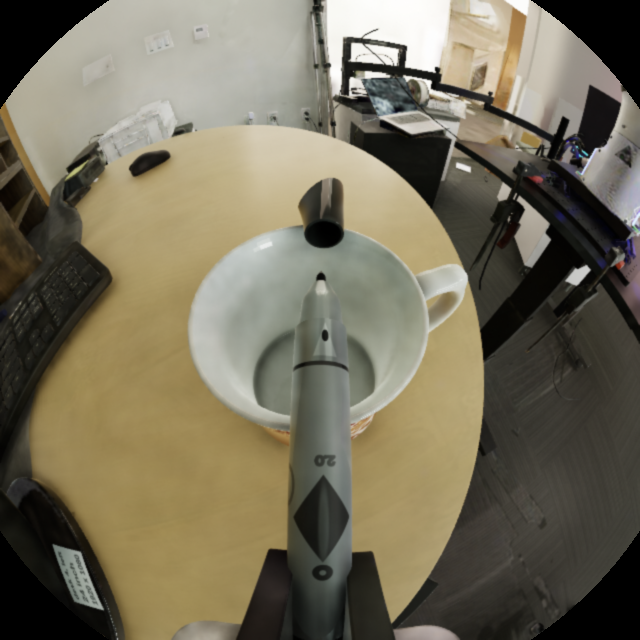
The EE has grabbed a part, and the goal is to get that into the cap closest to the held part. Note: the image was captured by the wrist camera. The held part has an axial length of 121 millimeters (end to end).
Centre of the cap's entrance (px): (324, 234)
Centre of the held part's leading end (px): (321, 270)
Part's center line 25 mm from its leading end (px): (320, 334)
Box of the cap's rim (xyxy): [306, 221, 341, 246]
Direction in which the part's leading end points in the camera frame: [0.01, -0.85, 0.53]
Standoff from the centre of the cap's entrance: 22.1 mm
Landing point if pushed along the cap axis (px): (322, 230)

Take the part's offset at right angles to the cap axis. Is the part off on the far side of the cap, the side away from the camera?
No

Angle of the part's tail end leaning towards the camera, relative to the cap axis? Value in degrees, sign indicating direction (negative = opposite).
0.6

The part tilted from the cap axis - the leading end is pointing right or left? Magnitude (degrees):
1.1° left
